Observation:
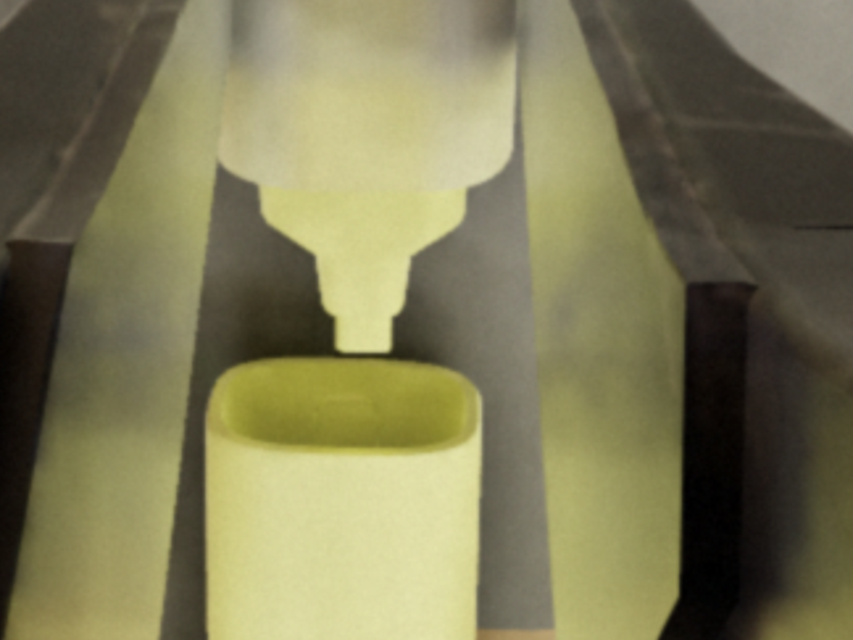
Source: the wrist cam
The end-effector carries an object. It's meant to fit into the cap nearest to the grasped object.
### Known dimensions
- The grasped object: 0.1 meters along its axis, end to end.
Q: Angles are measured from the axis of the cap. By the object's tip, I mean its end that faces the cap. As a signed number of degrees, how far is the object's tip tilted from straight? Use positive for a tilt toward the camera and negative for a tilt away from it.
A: -16°
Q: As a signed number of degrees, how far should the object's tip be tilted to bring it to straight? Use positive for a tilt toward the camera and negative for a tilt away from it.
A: +16°
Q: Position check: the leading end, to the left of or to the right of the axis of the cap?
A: right
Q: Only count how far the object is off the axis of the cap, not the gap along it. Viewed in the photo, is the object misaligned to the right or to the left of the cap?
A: Right
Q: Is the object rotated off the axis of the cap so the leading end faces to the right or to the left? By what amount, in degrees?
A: right, 1°
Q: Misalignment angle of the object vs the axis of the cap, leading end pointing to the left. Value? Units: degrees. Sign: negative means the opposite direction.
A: -1
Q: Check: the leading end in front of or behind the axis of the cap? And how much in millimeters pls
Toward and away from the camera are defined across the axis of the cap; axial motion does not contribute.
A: in front, 4 mm
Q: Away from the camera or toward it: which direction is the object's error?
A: Toward the camera.
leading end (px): (363, 347)
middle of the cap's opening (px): (344, 404)
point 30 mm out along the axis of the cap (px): (347, 73)
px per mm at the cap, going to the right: 11.6
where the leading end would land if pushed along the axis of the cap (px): (362, 431)
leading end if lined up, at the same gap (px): (345, 322)
